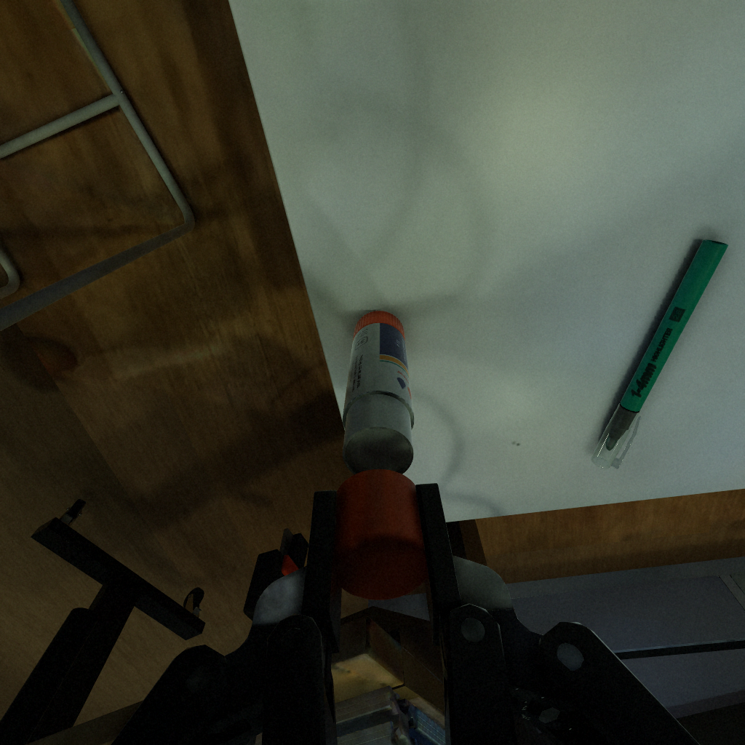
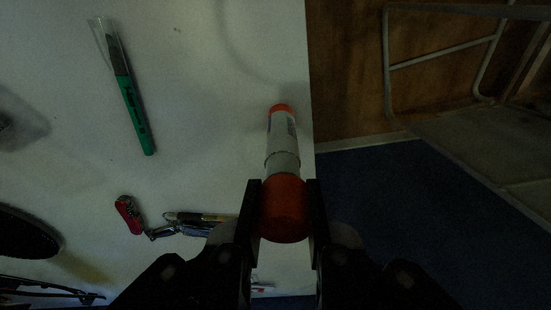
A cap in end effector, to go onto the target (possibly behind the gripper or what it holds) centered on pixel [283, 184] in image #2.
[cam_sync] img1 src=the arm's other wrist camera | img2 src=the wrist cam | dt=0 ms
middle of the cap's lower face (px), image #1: [377, 501]
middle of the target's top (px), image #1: [377, 455]
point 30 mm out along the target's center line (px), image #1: [377, 527]
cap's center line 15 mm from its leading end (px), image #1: [379, 539]
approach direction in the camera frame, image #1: [0.02, -0.50, 0.87]
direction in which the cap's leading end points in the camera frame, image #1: [-0.03, -0.47, 0.88]
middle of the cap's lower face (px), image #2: [284, 190]
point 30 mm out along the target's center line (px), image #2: [284, 226]
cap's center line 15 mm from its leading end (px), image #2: [283, 212]
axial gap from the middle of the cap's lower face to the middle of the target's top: 12.1 mm
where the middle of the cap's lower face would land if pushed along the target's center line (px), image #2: [283, 175]
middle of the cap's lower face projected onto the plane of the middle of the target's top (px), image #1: [377, 474]
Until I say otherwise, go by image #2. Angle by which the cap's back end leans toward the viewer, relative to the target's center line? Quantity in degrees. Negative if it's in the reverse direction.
-1
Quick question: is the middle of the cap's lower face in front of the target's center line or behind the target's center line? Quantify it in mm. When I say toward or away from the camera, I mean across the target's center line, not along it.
8.8 mm in front
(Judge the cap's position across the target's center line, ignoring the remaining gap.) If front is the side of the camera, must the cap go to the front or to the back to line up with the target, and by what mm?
To the back, 8.8 mm.
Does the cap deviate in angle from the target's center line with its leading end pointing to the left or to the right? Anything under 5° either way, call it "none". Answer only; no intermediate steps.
none
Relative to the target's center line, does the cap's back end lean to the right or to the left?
left
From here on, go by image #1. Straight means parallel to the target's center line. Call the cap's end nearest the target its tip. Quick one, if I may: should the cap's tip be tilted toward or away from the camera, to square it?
Toward
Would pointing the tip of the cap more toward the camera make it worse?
No
